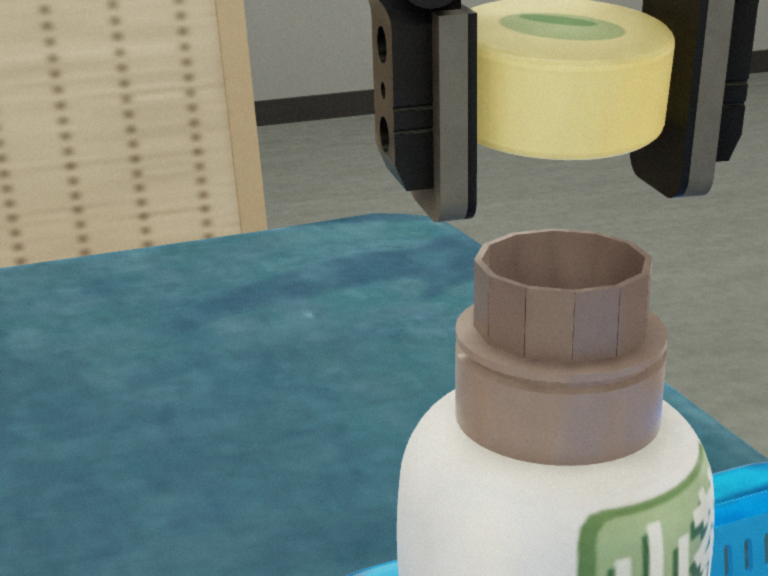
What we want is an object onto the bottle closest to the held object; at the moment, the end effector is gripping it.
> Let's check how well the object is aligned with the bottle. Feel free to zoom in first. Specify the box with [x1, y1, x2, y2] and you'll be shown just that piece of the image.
[320, 0, 720, 400]
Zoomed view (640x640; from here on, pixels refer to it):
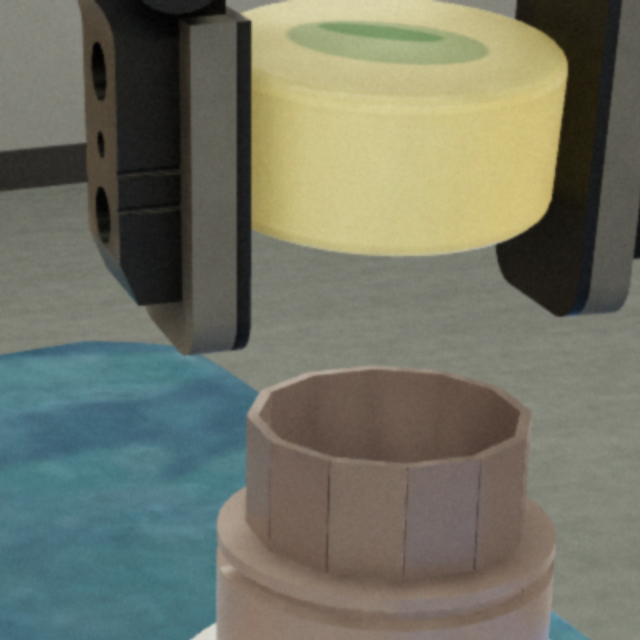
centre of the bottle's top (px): (389, 413)
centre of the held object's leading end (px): (373, 193)
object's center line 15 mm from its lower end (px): (384, 67)
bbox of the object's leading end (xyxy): [201, 135, 549, 261]
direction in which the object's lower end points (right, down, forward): [-0.01, 0.88, 0.48]
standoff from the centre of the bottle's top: 27.8 mm
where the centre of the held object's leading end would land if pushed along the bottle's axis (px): (366, 416)
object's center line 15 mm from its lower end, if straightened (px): (378, 64)
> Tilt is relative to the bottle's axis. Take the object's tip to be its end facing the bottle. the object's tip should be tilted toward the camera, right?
yes
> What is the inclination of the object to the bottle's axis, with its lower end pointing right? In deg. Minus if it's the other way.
-3
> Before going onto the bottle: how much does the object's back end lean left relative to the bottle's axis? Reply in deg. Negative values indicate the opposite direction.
-3
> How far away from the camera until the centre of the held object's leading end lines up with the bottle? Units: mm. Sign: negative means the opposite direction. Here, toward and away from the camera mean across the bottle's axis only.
1.3
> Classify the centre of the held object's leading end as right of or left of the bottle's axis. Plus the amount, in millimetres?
left, 2.8 mm
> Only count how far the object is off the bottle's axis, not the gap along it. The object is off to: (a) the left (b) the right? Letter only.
a
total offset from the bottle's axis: 3.1 mm
